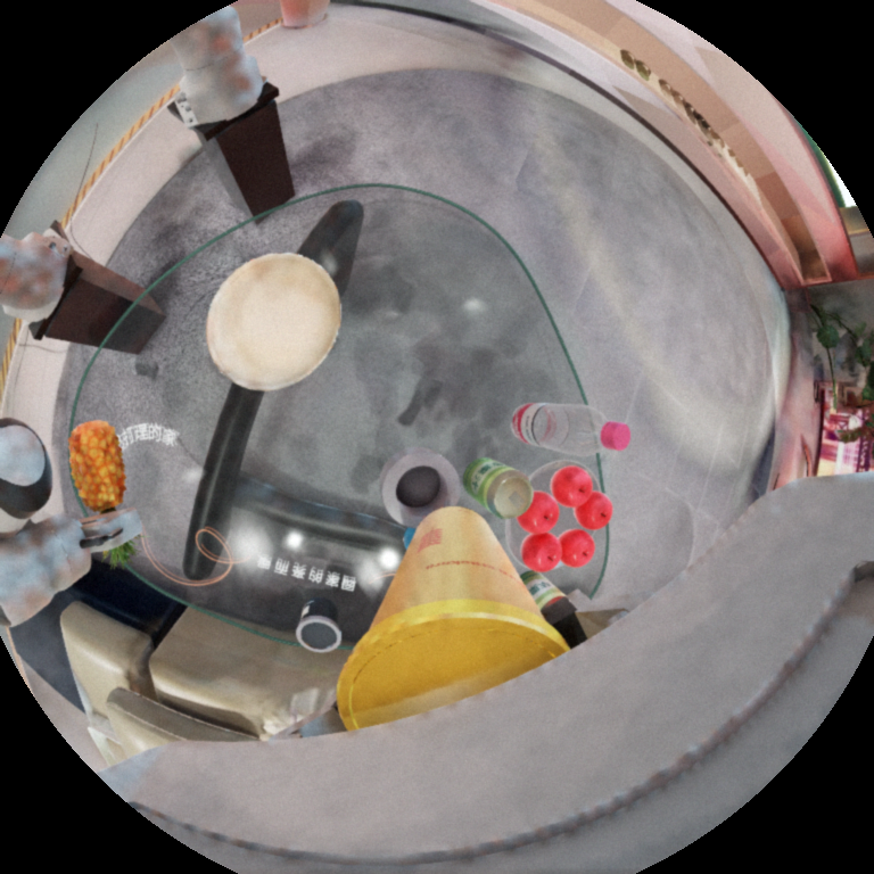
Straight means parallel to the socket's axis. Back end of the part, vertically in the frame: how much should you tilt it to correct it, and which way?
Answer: 10°, down
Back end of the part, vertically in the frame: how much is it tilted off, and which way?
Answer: 10°, up
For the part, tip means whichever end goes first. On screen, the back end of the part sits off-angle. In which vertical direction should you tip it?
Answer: Down
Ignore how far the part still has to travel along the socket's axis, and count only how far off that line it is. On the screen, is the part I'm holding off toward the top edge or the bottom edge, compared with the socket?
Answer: top
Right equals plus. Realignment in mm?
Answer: 11.2 mm
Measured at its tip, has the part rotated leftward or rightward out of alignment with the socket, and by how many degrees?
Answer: Rightward, 16°
